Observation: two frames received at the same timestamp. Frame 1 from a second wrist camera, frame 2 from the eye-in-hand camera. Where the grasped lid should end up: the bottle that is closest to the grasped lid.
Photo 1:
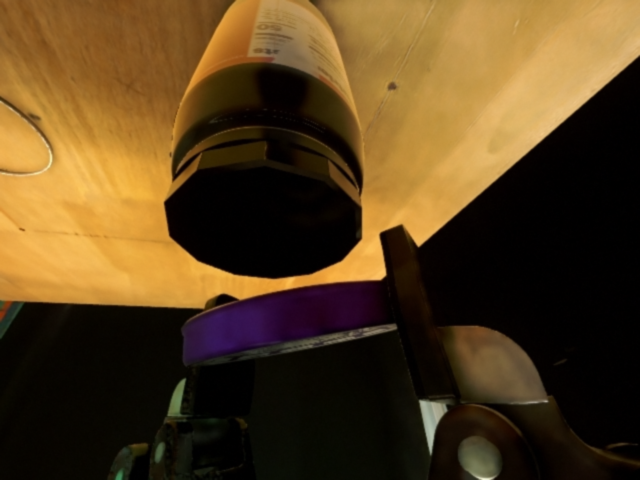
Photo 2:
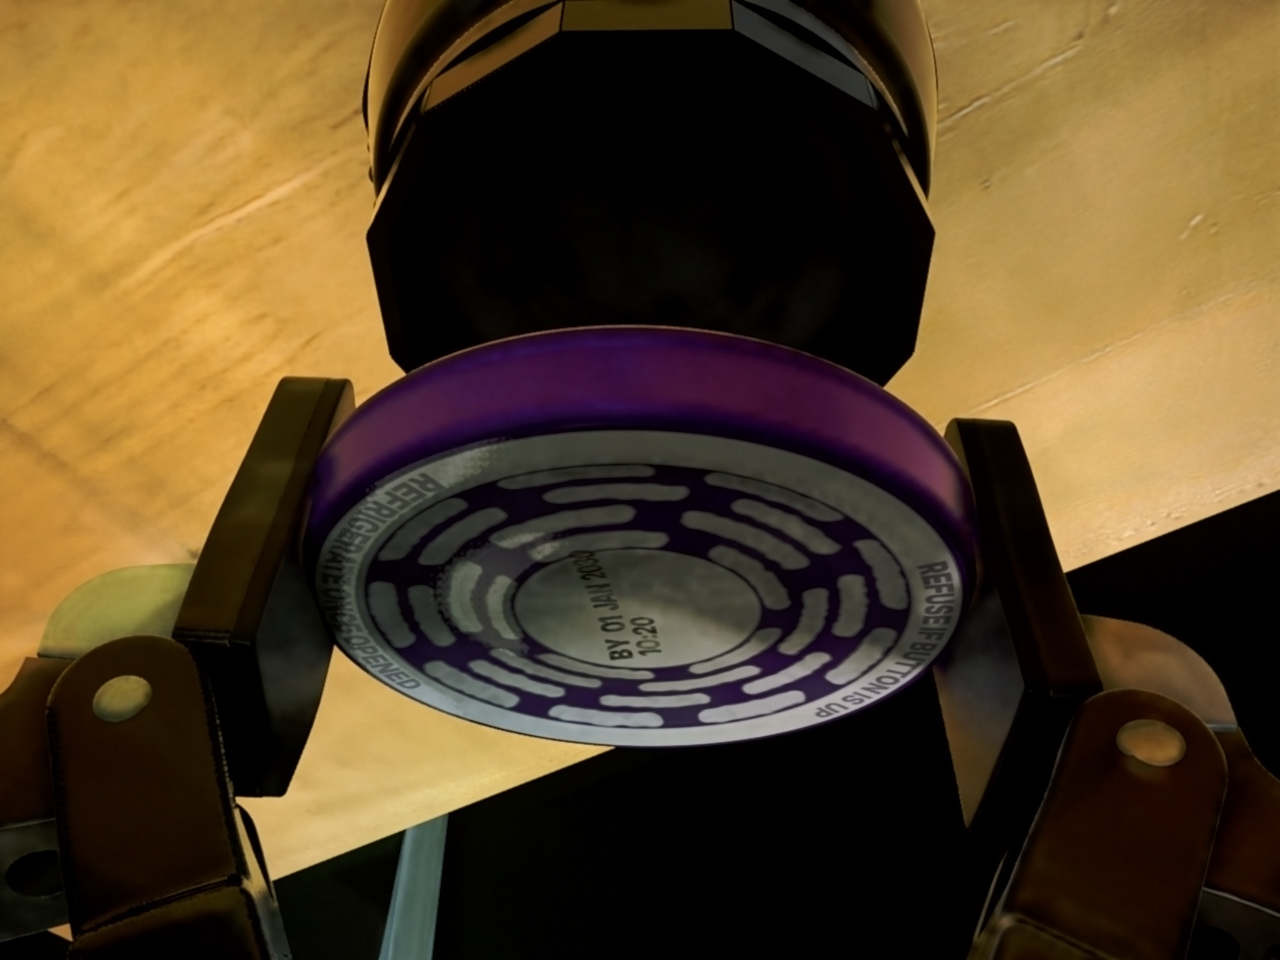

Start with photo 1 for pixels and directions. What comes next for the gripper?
Swing the grasped lid's rear end 7.1° left and 8.8° toward the camera, pivoting on its leading end. Shift the grasped lid 10 mm left and 12 mm toward the camera. Then push it straight on.

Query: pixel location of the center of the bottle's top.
(271, 237)

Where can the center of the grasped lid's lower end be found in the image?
(303, 313)

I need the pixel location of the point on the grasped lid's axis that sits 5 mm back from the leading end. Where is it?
(305, 330)

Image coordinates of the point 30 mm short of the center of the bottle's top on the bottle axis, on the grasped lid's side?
(266, 336)

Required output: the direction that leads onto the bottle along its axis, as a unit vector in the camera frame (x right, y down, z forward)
[-0.07, -0.82, 0.57]

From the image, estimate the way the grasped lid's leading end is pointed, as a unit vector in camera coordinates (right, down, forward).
[-0.18, -0.89, 0.42]

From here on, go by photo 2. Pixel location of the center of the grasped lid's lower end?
(639, 541)

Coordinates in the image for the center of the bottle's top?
(651, 297)

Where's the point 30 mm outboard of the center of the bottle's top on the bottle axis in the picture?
(650, 496)

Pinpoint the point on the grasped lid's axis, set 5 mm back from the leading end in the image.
(638, 584)

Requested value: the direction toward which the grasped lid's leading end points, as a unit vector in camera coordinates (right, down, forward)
[0.02, -0.82, 0.57]

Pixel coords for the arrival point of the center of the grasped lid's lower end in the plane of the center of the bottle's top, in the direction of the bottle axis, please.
(640, 410)

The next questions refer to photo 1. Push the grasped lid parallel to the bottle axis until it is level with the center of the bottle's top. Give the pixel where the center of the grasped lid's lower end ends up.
(301, 257)
